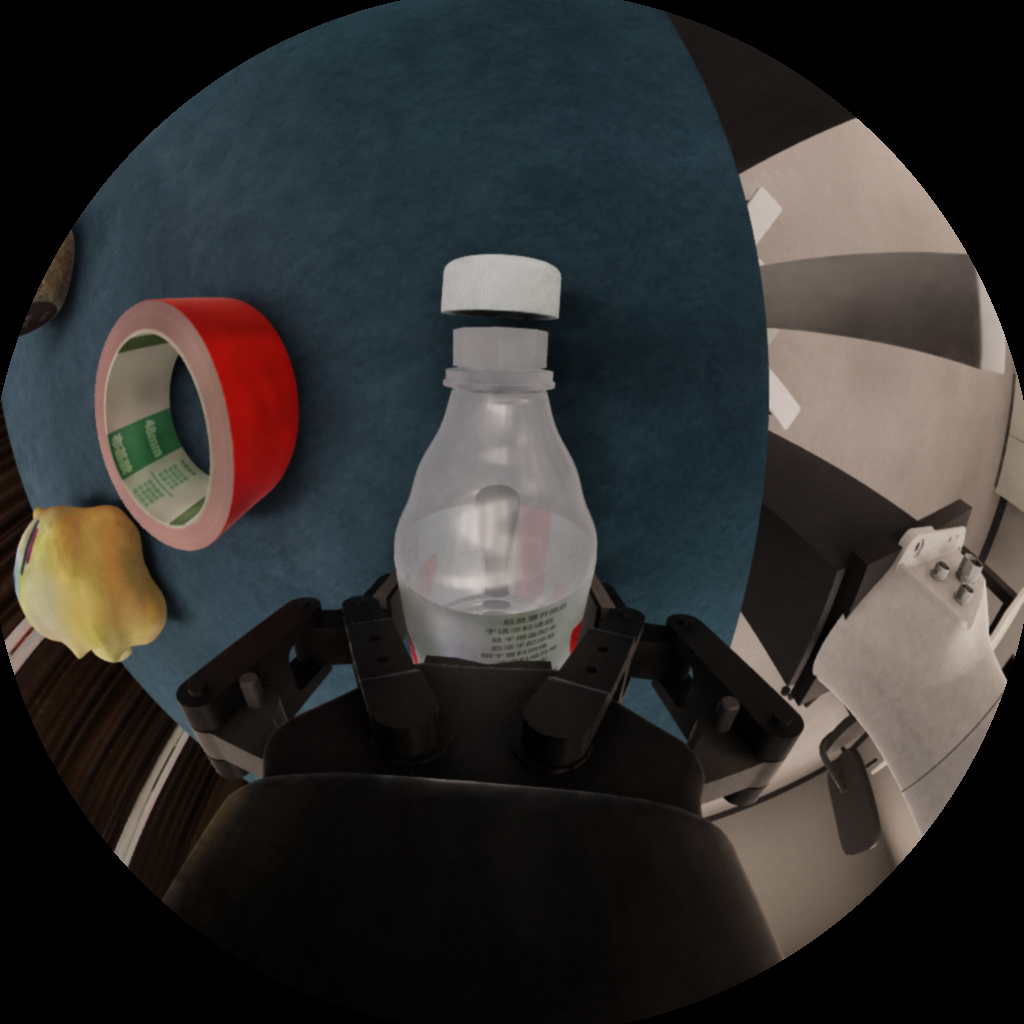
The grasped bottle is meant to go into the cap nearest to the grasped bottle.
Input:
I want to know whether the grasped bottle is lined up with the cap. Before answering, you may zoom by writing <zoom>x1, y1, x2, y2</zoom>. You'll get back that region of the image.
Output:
<zoom>350, 190, 710, 550</zoom>
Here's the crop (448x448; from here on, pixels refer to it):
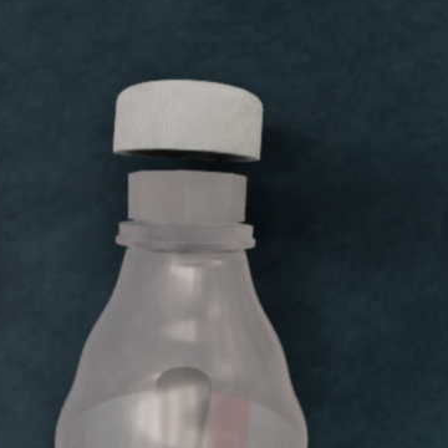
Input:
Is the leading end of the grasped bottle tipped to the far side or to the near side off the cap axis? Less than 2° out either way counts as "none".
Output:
none
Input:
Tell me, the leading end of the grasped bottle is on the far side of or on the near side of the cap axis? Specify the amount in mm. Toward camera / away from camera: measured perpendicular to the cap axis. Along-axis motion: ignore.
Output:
Can't tell exactly from this view: probably between 5 mm to the near side and 13 mm to the far side. A closer look or another angle would help.
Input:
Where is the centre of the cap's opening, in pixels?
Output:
(186, 154)
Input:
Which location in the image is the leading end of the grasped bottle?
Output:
(187, 173)
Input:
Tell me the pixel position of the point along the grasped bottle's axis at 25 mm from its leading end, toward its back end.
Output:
(184, 279)
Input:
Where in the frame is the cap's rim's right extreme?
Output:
(250, 159)
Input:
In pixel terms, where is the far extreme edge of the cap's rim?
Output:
(186, 158)
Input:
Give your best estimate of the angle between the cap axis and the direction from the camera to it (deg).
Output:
86
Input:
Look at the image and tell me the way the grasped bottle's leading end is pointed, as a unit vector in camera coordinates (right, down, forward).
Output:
[0.04, -0.90, -0.44]
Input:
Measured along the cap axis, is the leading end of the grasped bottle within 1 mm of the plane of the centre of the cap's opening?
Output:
no
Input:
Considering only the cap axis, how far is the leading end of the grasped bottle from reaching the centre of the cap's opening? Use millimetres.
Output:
4 mm
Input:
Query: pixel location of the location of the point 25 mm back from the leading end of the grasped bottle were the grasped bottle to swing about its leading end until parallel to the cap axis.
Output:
(181, 278)
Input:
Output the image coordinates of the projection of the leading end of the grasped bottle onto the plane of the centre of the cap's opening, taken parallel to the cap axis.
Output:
(188, 155)
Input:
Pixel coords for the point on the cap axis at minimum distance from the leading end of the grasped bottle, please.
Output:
(185, 172)
